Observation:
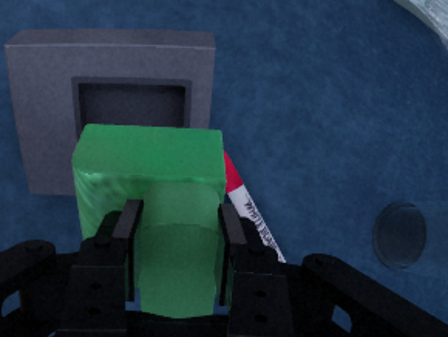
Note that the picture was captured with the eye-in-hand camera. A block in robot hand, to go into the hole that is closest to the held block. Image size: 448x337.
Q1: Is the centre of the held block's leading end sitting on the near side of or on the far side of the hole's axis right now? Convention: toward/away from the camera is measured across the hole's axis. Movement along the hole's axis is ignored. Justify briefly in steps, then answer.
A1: Leading end at (152, 184), hole at (131, 134)
Gap along the axis ≈ 63.8 mm
Pushed straight in, it lands at (160, 119)
Its miss has a component of 19.3 px to the near side
Scale that way ≈ 1.43 px/mm
Offset = 19.3 / 1.43 = 13.5 mm
Final answer: Near side
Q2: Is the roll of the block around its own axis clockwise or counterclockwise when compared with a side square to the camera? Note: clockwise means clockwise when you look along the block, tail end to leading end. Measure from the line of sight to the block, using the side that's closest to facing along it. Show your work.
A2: Across its leading end, its midline runs from (90, 181) to (215, 187)
Square to the camera, that would run from (90, 176) to (214, 192)
So it's rolled about 6° counterclockwise
Final answer: Counterclockwise
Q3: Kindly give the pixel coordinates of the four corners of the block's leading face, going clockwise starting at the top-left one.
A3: (84, 122), (222, 128), (210, 236), (96, 230)
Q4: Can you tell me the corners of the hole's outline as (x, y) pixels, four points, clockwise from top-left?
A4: (77, 82), (185, 85), (180, 180), (86, 176)
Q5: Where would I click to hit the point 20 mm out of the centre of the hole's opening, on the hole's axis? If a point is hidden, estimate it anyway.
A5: (127, 152)
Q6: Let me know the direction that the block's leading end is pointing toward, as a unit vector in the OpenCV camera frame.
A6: [-0.01, -0.58, 0.81]
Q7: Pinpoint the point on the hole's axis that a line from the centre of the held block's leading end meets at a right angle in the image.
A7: (117, 201)
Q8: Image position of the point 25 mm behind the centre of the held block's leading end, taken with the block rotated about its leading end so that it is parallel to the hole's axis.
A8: (148, 220)
